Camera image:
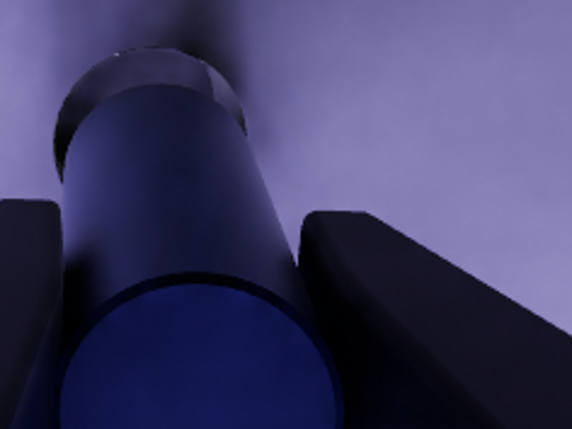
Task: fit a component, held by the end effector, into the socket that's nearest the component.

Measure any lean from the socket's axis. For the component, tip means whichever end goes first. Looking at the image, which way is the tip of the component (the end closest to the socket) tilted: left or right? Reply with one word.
right

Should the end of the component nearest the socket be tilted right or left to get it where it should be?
left

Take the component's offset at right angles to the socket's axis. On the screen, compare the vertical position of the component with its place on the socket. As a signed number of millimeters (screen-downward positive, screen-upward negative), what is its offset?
+1.6 mm

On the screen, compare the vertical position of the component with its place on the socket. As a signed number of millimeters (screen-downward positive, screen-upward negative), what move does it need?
-1.6 mm

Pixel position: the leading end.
(159, 174)

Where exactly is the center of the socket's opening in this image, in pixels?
(150, 142)

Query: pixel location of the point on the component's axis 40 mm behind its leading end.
(188, 351)

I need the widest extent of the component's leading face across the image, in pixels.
191 px

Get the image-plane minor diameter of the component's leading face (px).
183 px

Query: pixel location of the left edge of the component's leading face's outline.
(63, 173)

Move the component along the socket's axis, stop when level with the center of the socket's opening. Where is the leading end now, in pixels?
(149, 160)

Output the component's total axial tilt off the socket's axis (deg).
7 degrees
